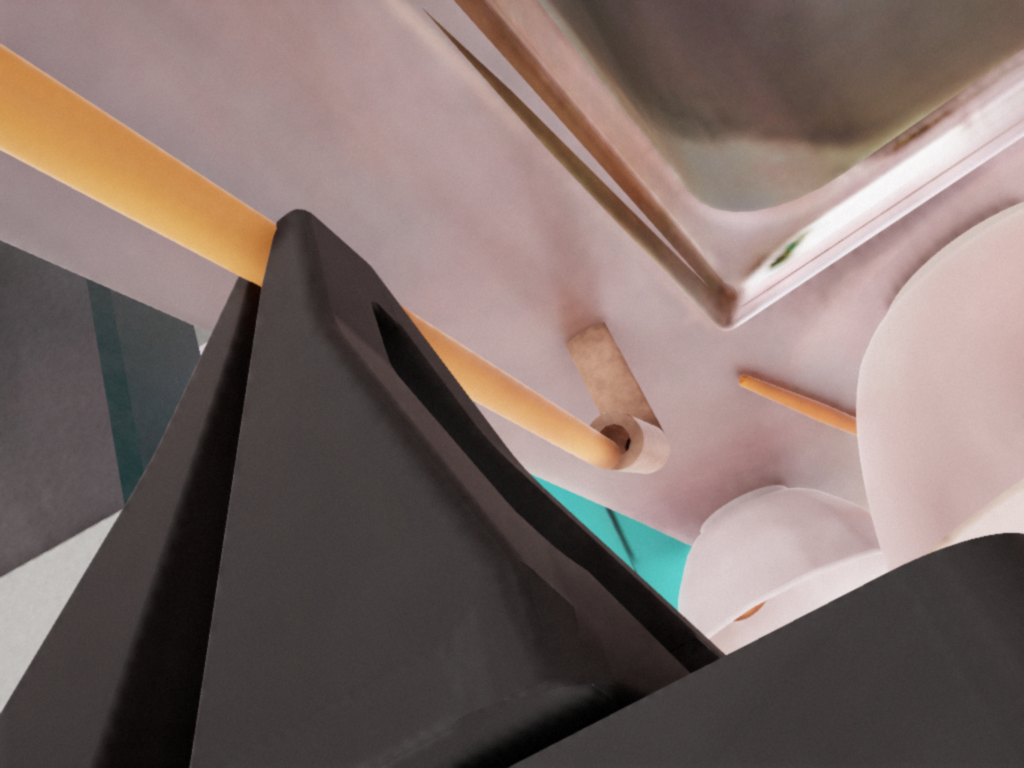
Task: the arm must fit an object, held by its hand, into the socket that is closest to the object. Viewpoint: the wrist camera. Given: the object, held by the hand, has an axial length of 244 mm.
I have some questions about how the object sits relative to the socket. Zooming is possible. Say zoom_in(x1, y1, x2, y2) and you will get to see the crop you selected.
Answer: zoom_in(530, 380, 660, 510)
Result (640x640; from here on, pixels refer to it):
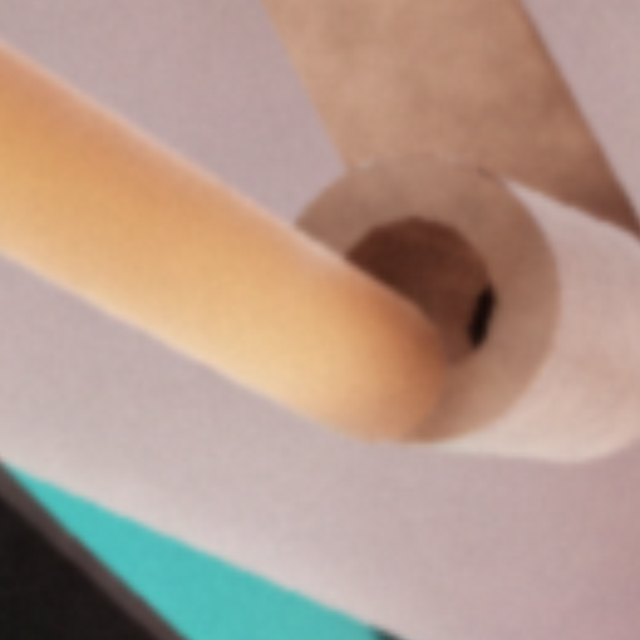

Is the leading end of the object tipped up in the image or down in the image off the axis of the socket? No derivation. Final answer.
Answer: Down

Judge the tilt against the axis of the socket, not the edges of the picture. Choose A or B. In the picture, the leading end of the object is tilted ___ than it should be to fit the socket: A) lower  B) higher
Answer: A

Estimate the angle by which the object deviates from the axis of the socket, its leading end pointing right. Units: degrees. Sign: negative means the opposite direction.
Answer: +7

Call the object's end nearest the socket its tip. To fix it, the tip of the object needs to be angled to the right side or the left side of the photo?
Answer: It needs to be angled to the left side.

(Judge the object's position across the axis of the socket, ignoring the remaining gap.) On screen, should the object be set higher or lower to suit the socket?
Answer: higher

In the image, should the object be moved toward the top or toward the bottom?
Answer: Top

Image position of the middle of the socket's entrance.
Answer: (413, 299)

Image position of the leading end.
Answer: (380, 373)

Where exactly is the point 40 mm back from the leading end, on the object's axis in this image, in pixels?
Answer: (76, 193)

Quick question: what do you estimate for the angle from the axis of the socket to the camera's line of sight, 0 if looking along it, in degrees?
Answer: 11°

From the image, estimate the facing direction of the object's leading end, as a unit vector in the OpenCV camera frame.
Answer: [0.39, 0.25, 0.89]

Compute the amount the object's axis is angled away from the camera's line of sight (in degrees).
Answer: 20°

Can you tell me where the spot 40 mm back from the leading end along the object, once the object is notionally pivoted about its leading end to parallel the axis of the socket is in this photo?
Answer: (184, 339)

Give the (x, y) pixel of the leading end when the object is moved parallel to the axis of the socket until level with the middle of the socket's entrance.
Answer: (386, 373)
